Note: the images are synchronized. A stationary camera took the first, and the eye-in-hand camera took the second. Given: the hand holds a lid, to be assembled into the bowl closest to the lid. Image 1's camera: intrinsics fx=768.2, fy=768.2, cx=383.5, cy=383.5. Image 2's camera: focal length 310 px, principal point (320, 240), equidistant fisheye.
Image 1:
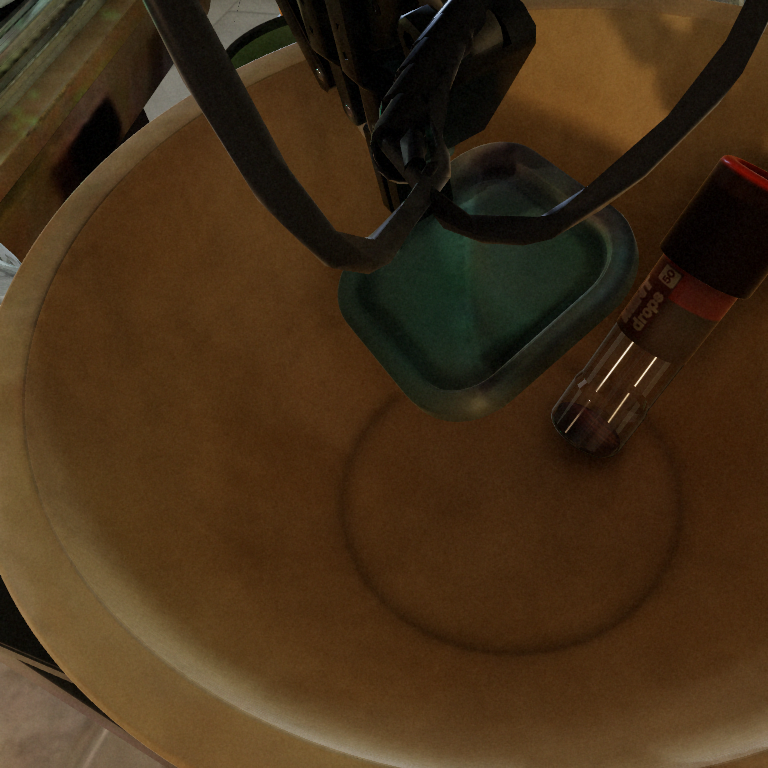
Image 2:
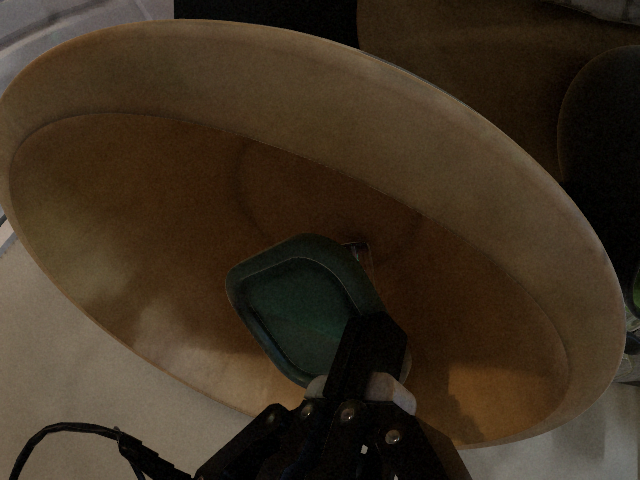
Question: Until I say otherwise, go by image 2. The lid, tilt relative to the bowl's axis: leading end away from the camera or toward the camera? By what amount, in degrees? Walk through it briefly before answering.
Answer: Leading end at (312, 324)
10 mm back along its center line: (302, 336)
If it were straight, that would be at (306, 341)
The difference has a component of 1.5 px toward the camera
At about 0.74 px/mm, that's 1.5 / 0.74 = 2.0 mm
Its tail end leans asin(2.0 / 10) = 12° that way, so its leading end points away from the camera
Final answer: Away, 12°

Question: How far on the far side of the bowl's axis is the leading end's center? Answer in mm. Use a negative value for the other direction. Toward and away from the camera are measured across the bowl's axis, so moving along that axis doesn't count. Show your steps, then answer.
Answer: Image 2: leading end at (312, 324), bowl at (284, 291)
Image 1: leading end at (478, 278), bowl at (504, 372)
Let g be the gap along the axis, d the offset away from image 2's camera, and s the offset to the right in image 2
s ≈ 21.2 mm
In image 2 it looks 10.2 mm out along the axis: 0.88 g + 0.48 d - 0.03 s = 10.2
In image 1 it looks -7.4 mm across the axis (right is positive): 0.92 d + 0.39 s = -7.4
Solving: g = 21.6 mm, d = -17.0 mm
Final answer: -17.0

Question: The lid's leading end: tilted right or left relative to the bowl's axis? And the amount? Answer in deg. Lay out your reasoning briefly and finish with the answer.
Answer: Leading end at (312, 324)
10 mm back along its center line: (302, 336)
If it were straight, that would be at (306, 341)
The difference has a component of 6.0 px left
At about 2.0 px/mm, that's 6.0 / 2.0 = 3.0 mm
Its tail end leans asin(3.0 / 10) = 17° that way, so its leading end points right
Final answer: Right, 17°

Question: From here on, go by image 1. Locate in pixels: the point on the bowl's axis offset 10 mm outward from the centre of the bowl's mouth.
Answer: (503, 354)

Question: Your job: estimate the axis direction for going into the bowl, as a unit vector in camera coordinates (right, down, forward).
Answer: [0.15, 0.62, 0.77]

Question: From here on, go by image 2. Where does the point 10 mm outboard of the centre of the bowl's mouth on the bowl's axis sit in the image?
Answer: (278, 305)

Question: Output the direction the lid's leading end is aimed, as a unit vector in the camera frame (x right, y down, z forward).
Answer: [0.50, -0.44, 0.75]

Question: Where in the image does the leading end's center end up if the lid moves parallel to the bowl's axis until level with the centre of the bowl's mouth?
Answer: (324, 291)

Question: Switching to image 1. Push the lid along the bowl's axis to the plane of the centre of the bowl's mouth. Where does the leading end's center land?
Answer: (481, 319)
